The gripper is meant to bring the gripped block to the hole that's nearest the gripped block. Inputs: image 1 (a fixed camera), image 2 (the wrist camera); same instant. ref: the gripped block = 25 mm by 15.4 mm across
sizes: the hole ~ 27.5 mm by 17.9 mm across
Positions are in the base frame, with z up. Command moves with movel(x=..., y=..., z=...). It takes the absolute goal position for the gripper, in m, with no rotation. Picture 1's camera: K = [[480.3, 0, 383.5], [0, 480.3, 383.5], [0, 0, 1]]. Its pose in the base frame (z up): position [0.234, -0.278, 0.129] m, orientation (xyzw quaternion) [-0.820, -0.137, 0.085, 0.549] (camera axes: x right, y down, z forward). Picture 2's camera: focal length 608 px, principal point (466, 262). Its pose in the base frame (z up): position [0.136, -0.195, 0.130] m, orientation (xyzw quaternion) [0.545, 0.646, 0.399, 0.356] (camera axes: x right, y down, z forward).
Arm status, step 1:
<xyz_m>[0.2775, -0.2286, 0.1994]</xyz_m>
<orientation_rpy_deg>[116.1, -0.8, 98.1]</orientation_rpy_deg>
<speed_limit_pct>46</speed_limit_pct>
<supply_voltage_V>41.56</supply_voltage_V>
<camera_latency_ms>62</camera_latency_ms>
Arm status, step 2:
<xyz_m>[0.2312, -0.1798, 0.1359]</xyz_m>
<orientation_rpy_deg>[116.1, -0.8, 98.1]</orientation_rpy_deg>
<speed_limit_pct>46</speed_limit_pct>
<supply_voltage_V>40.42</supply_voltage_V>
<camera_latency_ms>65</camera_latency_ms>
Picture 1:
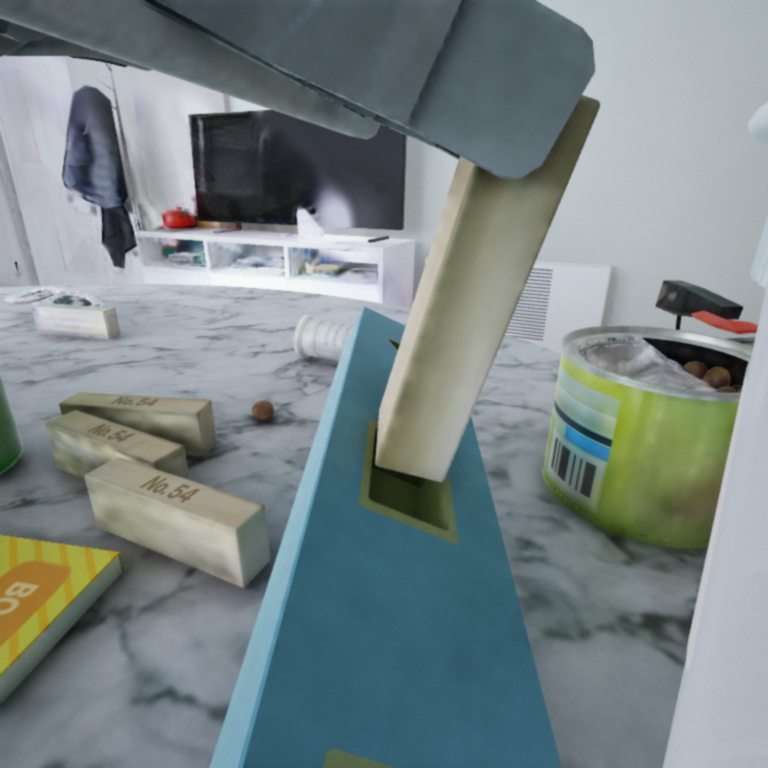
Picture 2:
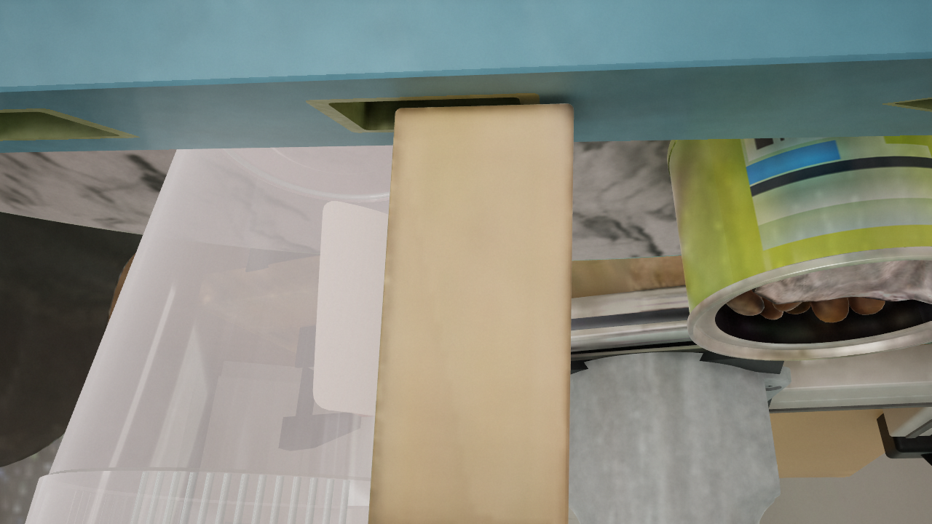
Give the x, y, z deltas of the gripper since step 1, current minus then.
[-0.0463, 0.0488, -0.0635]
